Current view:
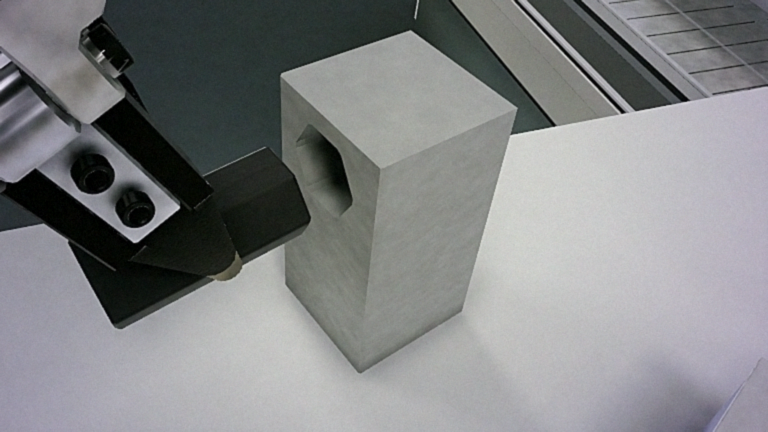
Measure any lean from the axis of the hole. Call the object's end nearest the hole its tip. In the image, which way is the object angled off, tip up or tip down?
Tip up

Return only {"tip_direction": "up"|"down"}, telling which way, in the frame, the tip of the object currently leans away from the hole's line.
{"tip_direction": "up"}

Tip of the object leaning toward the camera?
Yes
